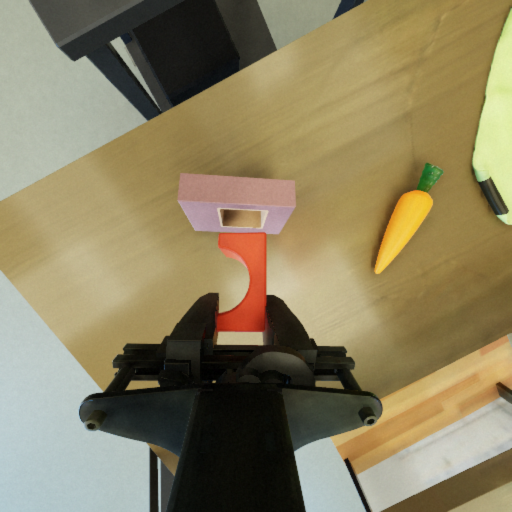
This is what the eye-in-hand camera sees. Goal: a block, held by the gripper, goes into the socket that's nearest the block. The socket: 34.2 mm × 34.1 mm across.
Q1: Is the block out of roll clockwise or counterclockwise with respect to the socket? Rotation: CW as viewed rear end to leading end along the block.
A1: counterclockwise
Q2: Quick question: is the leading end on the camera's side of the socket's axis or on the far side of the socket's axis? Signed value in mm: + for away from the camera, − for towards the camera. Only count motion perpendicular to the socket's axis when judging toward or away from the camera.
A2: -21.2
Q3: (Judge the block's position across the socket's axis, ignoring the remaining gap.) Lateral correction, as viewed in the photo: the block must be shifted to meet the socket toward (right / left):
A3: Left
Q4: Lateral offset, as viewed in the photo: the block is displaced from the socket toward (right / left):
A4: Right
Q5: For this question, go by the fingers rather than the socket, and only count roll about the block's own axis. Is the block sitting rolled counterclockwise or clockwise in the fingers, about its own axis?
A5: counterclockwise
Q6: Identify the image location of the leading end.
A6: [244, 239]
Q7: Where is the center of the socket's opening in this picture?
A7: [242, 219]
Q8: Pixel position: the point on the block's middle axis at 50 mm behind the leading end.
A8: [243, 314]
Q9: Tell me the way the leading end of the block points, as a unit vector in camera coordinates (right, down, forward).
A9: [0.00, -0.98, 0.21]
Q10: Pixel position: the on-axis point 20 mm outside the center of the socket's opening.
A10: [241, 242]
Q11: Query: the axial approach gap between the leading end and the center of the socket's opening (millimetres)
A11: 23.6 mm
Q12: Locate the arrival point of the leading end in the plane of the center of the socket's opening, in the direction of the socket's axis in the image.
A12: [245, 207]
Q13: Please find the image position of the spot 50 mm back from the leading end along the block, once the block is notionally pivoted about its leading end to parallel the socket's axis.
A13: [242, 314]
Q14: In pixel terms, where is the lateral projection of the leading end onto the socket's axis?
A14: [241, 247]
